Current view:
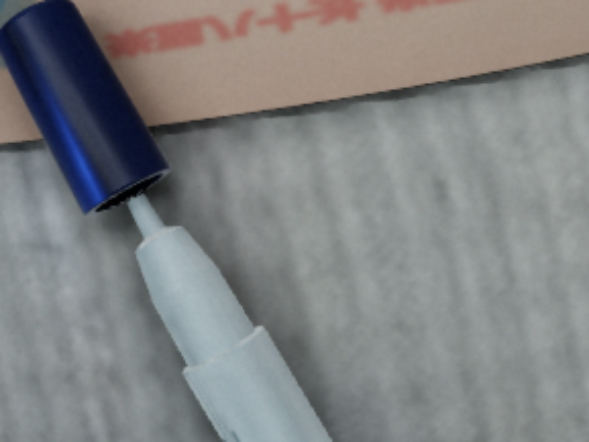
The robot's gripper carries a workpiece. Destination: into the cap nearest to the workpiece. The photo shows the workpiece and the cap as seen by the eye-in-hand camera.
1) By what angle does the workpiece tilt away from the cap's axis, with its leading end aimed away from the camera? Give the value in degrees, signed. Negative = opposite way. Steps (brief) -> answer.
Leading end at [135, 198]
30 mm back along its center line: [234, 369]
If it were straight, that would be at [234, 368]
The difference has a component of 0.3 px closer to the camera
At about 1.03 px/mm, that's 0.3 / 1.03 = 0.3 mm
Its tail end leans asin(0.3 / 30) = 1° that way, so its leading end points farther from the camera
So: 1
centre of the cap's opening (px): [128, 193]
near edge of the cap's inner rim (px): [126, 189]
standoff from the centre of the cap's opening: 0.9 mm
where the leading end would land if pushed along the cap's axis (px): [132, 193]
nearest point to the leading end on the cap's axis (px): [131, 198]
